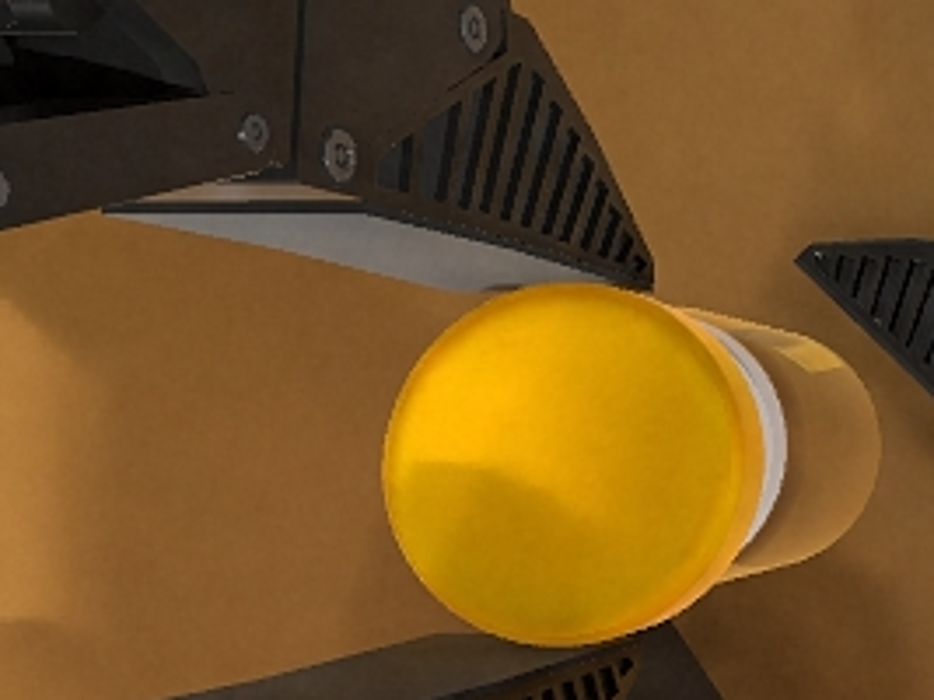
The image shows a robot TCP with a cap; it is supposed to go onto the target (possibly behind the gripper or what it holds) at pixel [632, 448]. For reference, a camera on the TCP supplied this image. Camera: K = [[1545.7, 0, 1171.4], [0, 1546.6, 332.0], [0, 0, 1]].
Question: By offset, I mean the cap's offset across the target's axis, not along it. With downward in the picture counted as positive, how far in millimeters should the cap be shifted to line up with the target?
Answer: -1.8 mm
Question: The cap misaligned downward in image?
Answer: Yes
